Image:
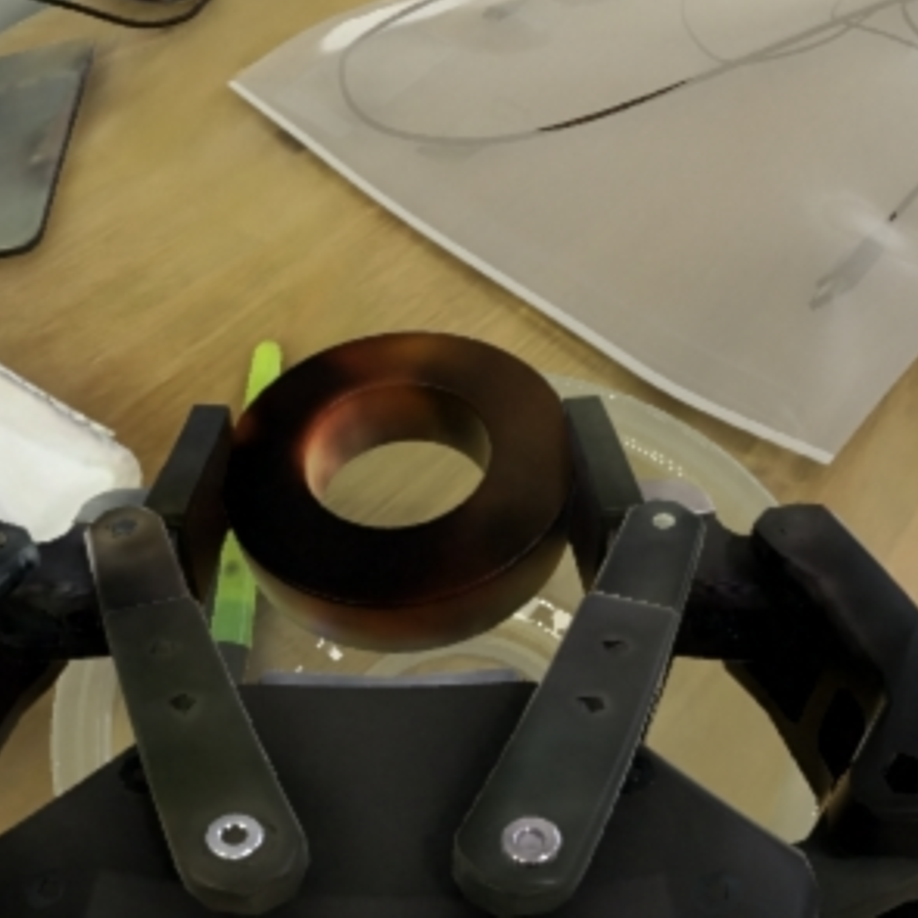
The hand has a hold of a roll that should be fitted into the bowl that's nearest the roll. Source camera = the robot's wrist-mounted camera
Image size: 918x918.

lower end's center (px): (405, 508)
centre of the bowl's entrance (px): (452, 698)
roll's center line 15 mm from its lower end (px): (397, 461)
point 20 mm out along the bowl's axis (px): (448, 676)
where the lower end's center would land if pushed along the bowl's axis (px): (418, 562)
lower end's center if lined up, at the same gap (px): (445, 664)
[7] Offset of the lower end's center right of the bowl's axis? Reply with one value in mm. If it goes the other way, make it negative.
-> -0.9
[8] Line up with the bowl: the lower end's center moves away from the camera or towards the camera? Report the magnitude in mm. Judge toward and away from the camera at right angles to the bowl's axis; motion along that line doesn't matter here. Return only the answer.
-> towards, 33.7 mm
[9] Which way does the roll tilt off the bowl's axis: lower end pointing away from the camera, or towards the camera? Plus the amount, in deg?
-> towards, 9 deg
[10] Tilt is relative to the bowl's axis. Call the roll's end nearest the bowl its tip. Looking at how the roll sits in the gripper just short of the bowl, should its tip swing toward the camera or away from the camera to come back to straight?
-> Its tip should swing 9° away from the camera.
